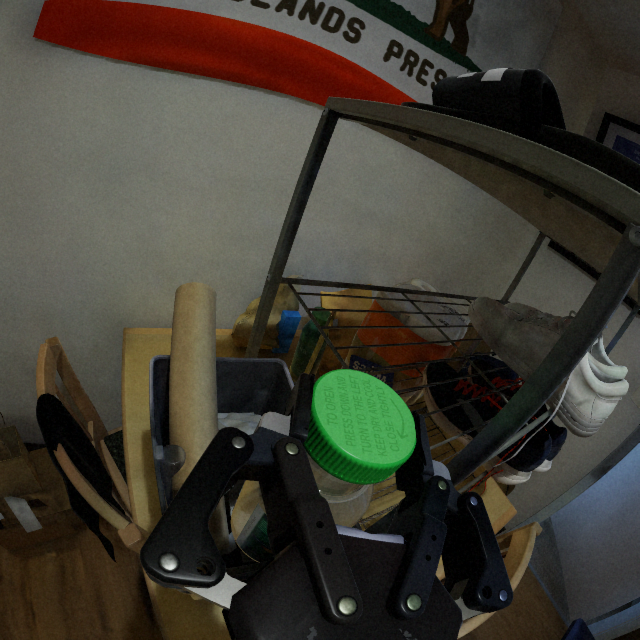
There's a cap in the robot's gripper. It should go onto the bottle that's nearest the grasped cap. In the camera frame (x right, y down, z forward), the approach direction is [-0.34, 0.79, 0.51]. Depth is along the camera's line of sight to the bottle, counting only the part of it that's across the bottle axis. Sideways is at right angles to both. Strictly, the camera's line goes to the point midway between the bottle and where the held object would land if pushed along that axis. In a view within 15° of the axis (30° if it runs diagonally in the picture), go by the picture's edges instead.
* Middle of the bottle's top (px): [342, 442]
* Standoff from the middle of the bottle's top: 13.3 mm

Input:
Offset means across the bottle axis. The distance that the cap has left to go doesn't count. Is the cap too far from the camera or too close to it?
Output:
Too close to the camera, by 2.2 mm.
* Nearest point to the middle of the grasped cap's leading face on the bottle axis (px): [352, 428]

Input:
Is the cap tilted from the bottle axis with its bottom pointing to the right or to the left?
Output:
Left
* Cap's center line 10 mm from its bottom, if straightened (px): [360, 420]
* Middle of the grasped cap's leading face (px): [351, 432]
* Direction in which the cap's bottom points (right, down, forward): [-0.40, 0.75, 0.52]
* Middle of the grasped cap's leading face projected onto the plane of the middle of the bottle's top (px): [341, 445]
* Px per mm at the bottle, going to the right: 1.9
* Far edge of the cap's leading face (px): [372, 401]
